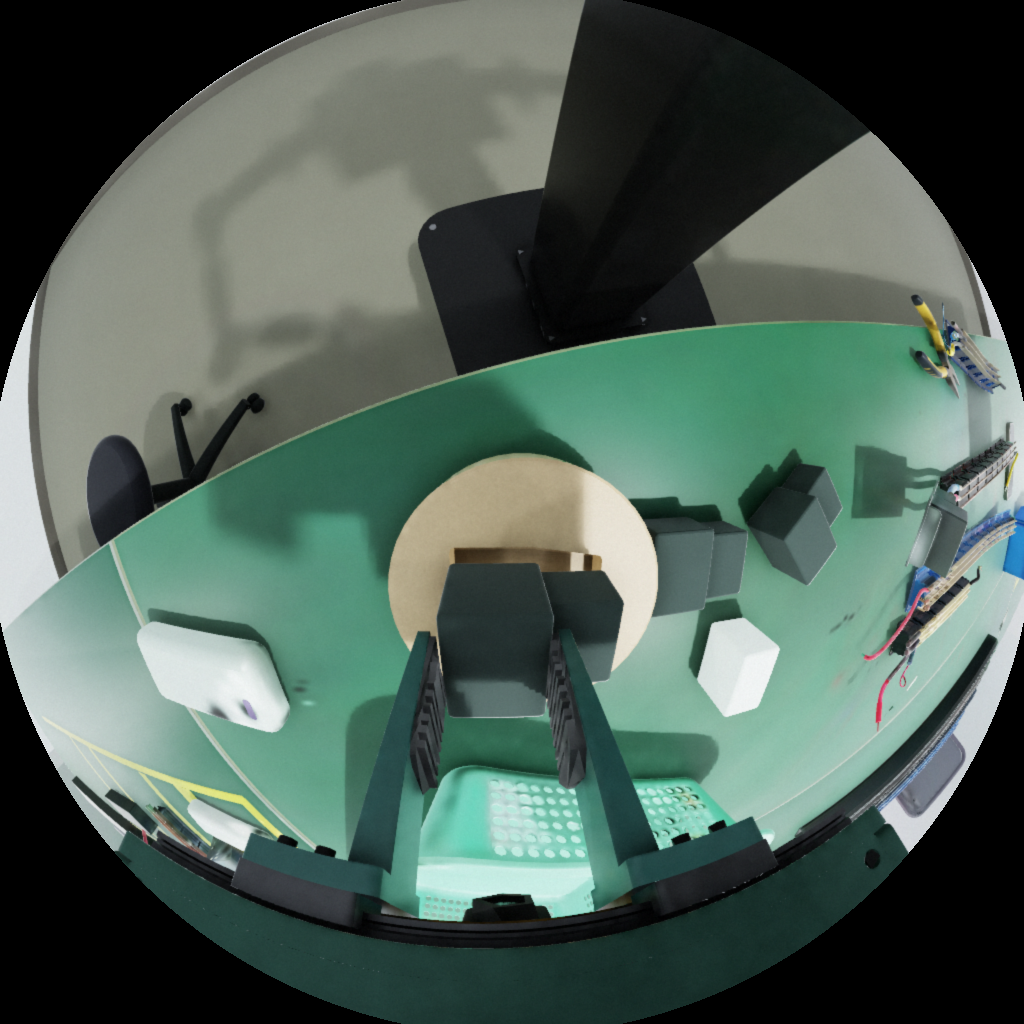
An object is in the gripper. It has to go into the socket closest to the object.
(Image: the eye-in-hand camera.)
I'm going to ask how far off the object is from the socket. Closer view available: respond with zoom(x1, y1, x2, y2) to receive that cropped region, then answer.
zoom(360, 470, 670, 780)
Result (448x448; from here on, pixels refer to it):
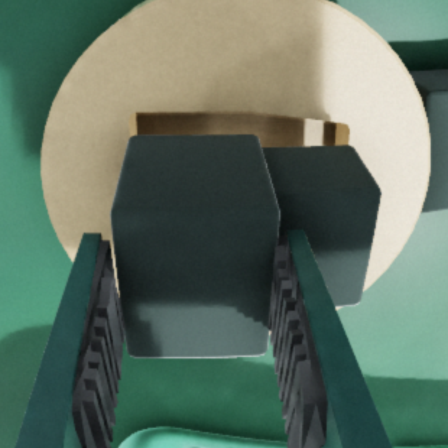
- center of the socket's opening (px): (240, 188)
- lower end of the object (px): (241, 205)
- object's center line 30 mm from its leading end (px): (253, 271)
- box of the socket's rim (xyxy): [129, 111, 349, 257]
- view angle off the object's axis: 33°
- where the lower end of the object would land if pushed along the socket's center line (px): (239, 188)
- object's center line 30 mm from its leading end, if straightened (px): (250, 263)
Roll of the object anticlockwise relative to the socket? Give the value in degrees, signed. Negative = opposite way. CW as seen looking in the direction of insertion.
-1
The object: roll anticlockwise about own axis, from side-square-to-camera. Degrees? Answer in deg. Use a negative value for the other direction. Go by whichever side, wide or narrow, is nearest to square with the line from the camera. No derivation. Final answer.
-10
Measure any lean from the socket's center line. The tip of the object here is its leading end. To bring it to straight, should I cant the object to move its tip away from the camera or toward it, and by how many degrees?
Tip away from the camera, 5°
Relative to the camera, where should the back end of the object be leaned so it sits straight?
Toward the camera
